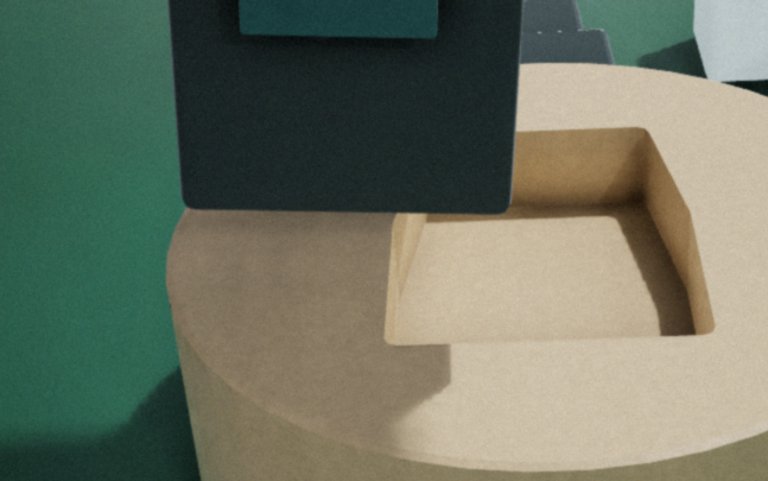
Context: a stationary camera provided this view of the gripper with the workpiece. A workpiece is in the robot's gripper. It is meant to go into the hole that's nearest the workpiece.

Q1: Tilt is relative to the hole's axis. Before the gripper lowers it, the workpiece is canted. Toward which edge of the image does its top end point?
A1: Right
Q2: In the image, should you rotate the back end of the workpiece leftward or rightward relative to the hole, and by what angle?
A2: Leftward, 4.7°
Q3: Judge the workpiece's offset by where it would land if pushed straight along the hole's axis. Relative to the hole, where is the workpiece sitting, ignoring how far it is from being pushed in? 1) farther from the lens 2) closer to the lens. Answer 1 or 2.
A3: 2
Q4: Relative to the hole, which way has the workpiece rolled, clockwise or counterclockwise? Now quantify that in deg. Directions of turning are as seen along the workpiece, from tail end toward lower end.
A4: 1.9° counterclockwise
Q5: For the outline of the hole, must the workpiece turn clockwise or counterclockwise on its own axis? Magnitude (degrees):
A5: 1.9° clockwise
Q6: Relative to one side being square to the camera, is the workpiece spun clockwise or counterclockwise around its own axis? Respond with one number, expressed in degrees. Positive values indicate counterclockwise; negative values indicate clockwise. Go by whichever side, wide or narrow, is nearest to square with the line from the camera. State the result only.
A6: -1.7
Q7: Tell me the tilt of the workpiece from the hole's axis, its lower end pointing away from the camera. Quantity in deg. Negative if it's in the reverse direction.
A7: -0.1
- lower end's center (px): (352, 113)
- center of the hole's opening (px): (541, 224)
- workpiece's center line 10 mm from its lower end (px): (352, 54)
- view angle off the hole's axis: 58.4°
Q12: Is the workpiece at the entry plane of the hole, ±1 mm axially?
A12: no
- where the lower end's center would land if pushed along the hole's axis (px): (365, 248)
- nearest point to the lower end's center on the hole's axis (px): (538, 90)
